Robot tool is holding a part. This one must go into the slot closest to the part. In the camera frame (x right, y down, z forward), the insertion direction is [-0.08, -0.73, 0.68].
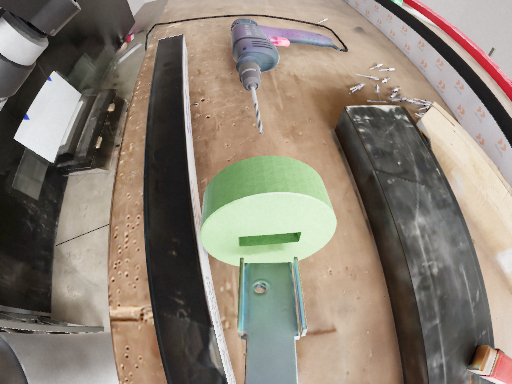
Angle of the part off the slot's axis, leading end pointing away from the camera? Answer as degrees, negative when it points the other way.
+14
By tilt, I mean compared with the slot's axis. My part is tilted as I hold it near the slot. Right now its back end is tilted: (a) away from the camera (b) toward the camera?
b
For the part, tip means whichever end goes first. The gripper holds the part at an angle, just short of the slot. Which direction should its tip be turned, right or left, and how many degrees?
Left, 3 degrees
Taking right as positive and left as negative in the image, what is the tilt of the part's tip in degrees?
3°
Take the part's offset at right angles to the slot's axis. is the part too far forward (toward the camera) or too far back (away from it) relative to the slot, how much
too far back, 11.6 mm
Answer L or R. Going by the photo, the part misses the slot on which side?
L
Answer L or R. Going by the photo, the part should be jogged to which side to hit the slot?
R
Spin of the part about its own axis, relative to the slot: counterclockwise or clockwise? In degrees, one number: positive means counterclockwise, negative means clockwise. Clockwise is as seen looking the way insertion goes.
+1
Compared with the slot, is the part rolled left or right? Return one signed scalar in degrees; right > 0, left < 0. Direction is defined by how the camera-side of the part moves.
-1
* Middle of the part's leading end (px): [268, 260]
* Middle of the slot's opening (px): [269, 239]
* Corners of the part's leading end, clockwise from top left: [239, 256], [297, 255], [295, 264], [240, 265]
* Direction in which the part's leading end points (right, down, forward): [0.01, -0.55, 0.83]
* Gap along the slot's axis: 10.1 mm
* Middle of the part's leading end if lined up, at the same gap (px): [271, 252]
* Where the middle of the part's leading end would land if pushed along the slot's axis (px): [266, 248]
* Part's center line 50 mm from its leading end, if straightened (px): [276, 332]
